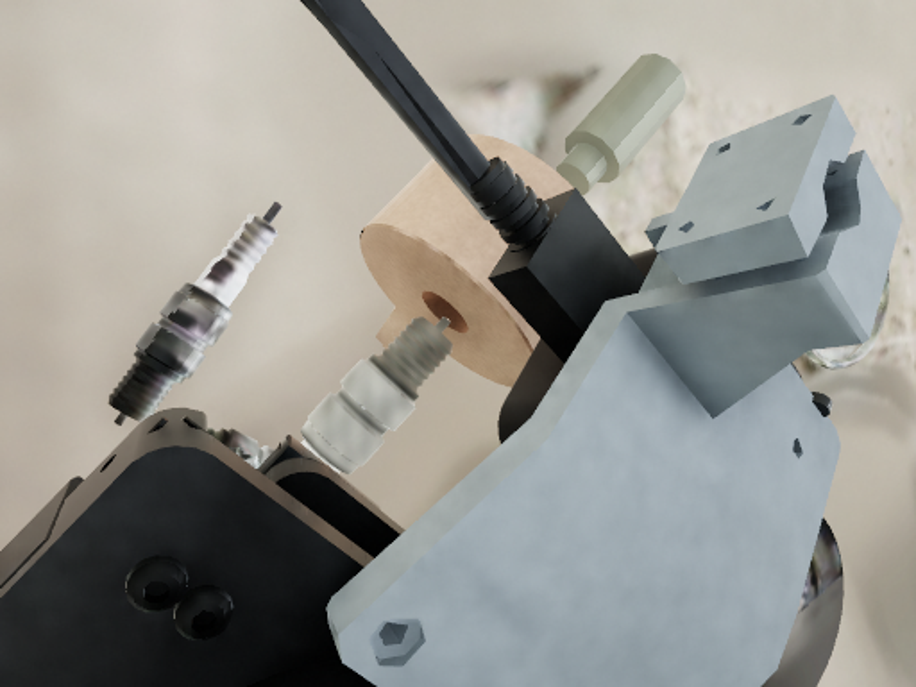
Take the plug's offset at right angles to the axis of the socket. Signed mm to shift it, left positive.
1.7 mm
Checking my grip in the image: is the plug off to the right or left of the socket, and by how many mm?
Right, 1.7 mm
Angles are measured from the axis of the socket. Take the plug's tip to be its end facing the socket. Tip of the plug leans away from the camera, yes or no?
No
